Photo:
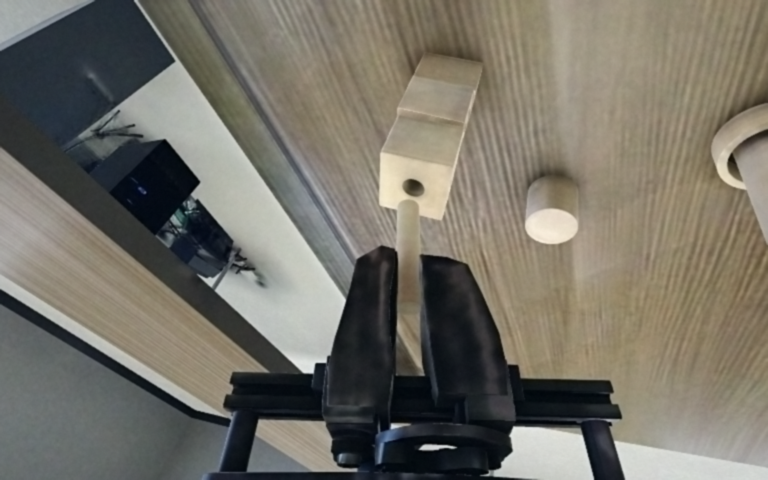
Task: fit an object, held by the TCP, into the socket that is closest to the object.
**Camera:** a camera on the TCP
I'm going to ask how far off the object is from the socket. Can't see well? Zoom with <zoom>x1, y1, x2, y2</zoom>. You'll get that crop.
<zoom>360, 130, 490, 260</zoom>
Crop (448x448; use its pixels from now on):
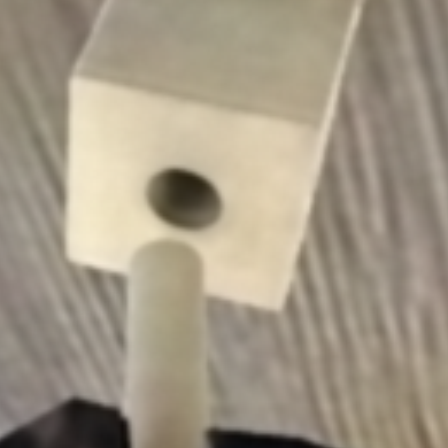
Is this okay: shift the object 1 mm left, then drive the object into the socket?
No. Swing the object's back end 13.8° left and 4.3° away from the camera, pivoting on its leading end. Then make that move, and slide it straight in.
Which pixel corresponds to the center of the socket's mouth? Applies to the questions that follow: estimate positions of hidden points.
(183, 200)
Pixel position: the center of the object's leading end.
(166, 264)
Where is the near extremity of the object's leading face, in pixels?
(174, 237)
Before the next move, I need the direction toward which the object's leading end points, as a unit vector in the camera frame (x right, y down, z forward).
[0.03, -0.76, 0.65]
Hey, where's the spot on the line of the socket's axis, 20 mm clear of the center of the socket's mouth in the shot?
(140, 320)
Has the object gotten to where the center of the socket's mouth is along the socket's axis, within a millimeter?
No
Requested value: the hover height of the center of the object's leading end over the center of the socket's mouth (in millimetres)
11 mm
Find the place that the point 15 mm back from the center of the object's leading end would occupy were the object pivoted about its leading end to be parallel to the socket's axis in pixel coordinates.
(131, 360)
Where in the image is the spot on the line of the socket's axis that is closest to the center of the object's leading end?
(160, 265)
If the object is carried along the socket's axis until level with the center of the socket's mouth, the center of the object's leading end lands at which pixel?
(189, 199)
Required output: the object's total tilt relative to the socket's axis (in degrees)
14.5°
